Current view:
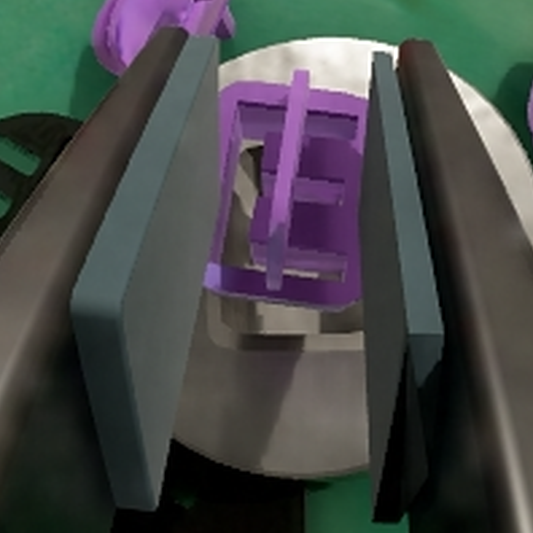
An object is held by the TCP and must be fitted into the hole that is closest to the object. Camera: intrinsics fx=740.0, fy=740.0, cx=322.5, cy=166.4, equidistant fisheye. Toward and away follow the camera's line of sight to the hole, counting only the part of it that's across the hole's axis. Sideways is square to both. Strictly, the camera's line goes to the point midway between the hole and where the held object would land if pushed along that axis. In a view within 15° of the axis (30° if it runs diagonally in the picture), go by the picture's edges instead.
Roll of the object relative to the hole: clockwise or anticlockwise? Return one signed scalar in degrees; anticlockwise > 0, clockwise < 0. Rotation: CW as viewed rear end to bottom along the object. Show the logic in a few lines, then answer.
Across its bottom, its midline runs from [220, 208] to [356, 226]
Matched to the hole, that would run from [219, 214] to [356, 220]
So it's rolled about 5° clockwise
Answer: -5
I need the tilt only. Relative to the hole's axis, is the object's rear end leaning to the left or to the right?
Right
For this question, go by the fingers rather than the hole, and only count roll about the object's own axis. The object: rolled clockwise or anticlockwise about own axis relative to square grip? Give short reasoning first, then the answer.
Across its bottom, its midline runs from [220, 208] to [356, 226]
Square in the fingers, that would run from [220, 213] to [356, 221]
So it's rolled about 4° clockwise
Answer: Clockwise
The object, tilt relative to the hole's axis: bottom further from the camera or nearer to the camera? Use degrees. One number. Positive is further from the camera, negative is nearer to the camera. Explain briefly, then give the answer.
Bottom at [288, 217]
20 mm back along its center line: [288, 158]
If it were straight, that would be at [247, 150]
The difference has a component of 25.7 px nearer to the camera
At about 7.91 px/mm, that's 25.7 / 7.91 = 3.2 mm
Its rear end leans asin(3.2 / 20) = 9° that way, so its bottom points further from the camera
Answer: 9
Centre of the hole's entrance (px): [302, 233]
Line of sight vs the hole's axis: 24°
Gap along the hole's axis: 8.0 mm
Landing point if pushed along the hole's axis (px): [301, 238]
